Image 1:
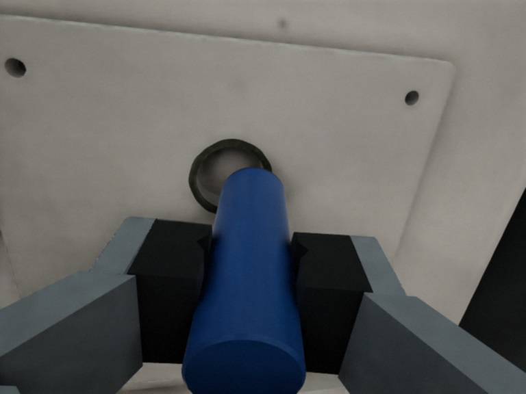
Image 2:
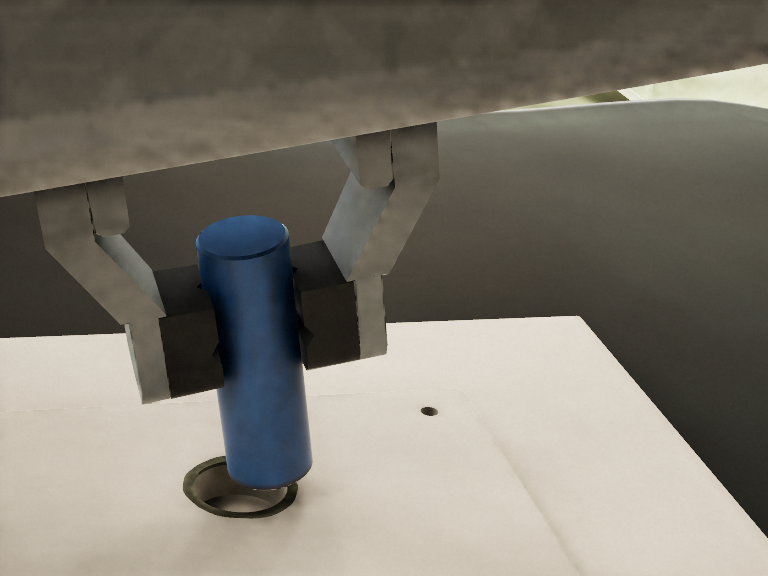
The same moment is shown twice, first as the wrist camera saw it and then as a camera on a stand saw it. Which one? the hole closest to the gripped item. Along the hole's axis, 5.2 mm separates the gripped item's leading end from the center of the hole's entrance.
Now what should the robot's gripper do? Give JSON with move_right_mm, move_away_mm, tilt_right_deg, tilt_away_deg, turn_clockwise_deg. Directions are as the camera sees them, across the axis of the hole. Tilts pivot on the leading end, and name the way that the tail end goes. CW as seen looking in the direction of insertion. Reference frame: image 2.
{"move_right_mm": -5.4, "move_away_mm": 0.6, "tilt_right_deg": 9, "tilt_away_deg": 5, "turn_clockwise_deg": 0}
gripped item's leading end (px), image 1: (253, 195)
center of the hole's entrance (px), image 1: (231, 179)
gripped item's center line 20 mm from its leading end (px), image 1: (250, 242)
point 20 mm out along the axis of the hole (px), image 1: (240, 219)
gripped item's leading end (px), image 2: (270, 465)
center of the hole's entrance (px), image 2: (240, 485)
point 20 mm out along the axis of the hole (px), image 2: (246, 393)
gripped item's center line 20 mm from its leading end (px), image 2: (259, 376)
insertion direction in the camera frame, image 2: [-0.09, 0.90, 0.42]
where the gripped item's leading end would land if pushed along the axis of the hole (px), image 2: (268, 489)
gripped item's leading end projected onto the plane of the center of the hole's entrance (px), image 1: (250, 186)
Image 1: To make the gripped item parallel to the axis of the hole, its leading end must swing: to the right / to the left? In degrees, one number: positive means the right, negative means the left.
-10
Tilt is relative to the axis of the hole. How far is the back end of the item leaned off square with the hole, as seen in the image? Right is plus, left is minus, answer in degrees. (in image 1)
-10°
